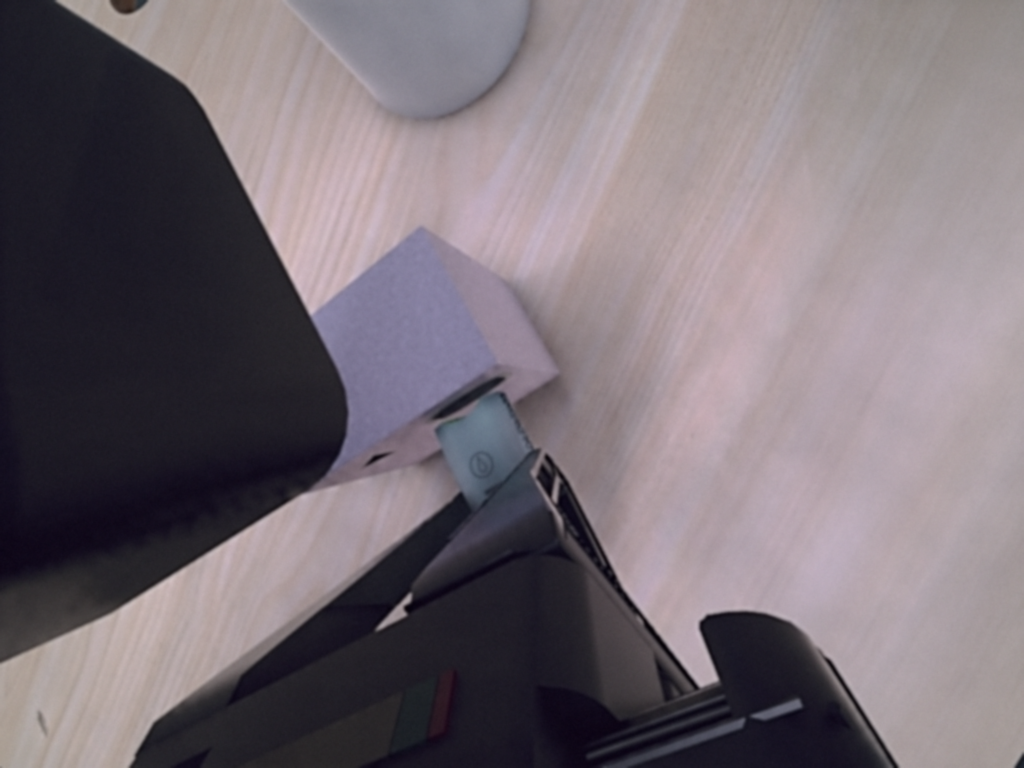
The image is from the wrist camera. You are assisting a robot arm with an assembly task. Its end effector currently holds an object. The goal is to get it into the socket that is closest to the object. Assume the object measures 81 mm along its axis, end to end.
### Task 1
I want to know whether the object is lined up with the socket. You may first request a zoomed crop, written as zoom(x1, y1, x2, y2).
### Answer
zoom(390, 320, 560, 490)
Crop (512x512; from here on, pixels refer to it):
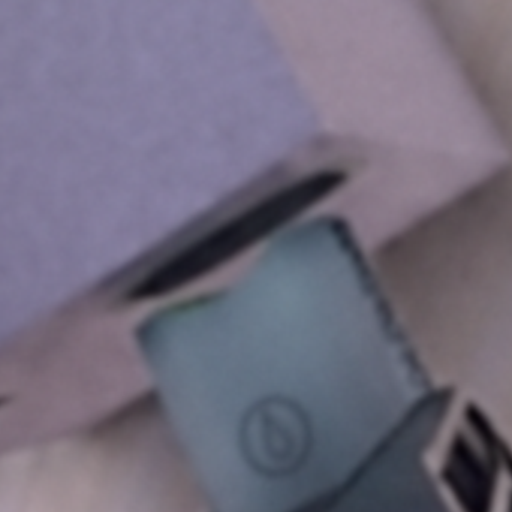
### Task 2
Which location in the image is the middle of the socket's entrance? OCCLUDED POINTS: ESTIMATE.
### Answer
(237, 237)
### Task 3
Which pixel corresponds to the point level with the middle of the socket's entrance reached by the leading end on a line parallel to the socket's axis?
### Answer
(222, 243)
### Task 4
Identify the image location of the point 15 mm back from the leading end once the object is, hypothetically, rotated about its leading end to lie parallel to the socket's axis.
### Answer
(310, 408)
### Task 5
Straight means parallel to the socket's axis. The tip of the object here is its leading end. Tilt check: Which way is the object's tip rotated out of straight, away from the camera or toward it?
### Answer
The tip is rotated 4.9° away from the camera.
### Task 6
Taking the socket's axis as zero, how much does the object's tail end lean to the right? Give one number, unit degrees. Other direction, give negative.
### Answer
-2.3
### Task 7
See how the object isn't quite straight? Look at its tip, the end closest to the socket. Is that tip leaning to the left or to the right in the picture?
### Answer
Right
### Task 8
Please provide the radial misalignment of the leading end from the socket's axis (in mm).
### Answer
2
